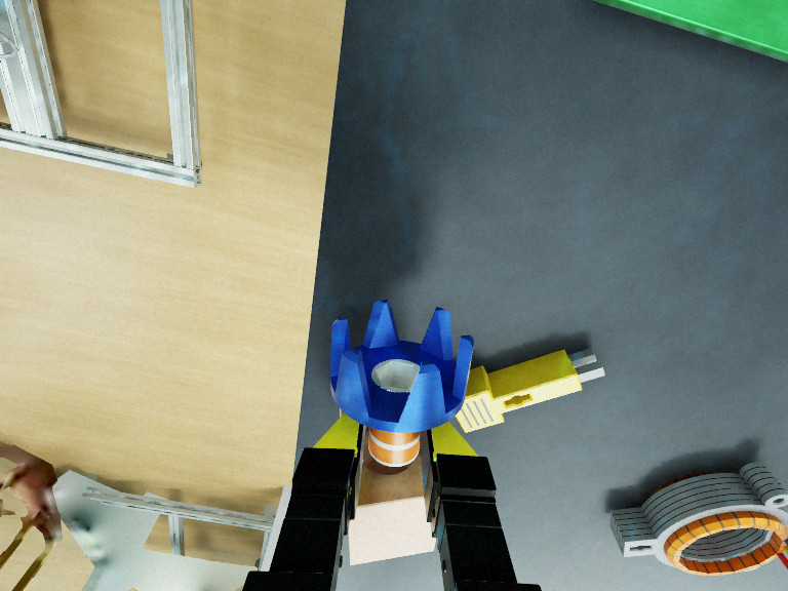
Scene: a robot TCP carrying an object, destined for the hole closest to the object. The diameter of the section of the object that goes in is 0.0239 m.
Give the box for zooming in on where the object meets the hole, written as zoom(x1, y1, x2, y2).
zoom(260, 270, 530, 540)
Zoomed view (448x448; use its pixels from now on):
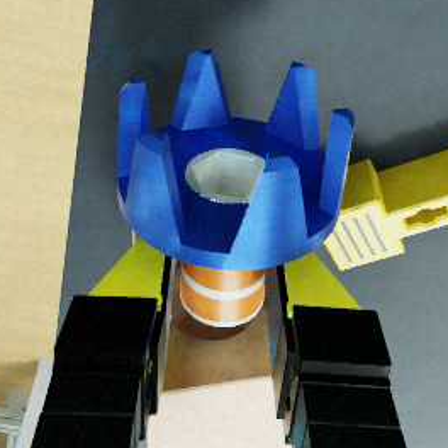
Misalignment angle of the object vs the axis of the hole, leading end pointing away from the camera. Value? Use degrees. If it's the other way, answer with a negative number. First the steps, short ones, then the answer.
If it were straight, the object would be seen about 36° from end-on
It's seen about 44° from end-on
Its tail end leans 44 - 36 = 8° away from the camera, so its leading end points towards the camera
=> -8
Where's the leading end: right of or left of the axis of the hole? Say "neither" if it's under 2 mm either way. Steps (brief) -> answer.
Leading end at (221, 293), hole at (211, 296)
Gap along the axis ≈ 4.3 mm
Pushed straight in, it lands at (221, 302)
Its miss has a component of 10.0 px right
Scale that way ≈ 3.43 px/mm
Offset = 10.0 / 3.43 = 2.9 mm
=> Right
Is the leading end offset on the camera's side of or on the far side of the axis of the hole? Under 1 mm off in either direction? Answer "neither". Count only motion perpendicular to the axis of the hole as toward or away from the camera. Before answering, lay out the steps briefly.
Leading end at (221, 293), hole at (211, 296)
Gap along the axis ≈ 4.3 mm
Pushed straight in, it lands at (221, 302)
Its miss has a component of 6.2 px towards the camera
Scale that way ≈ 3.0 px/mm
Offset = 6.2 / 3.0 = 2.1 mm
=> Camera's side
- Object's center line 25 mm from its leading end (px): (226, 223)
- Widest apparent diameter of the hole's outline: 96 px
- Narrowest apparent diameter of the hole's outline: 84 px
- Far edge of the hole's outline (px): (214, 256)
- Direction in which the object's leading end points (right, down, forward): [-0.05, 0.91, 0.41]
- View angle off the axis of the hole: 36°
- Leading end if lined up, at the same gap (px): (212, 286)
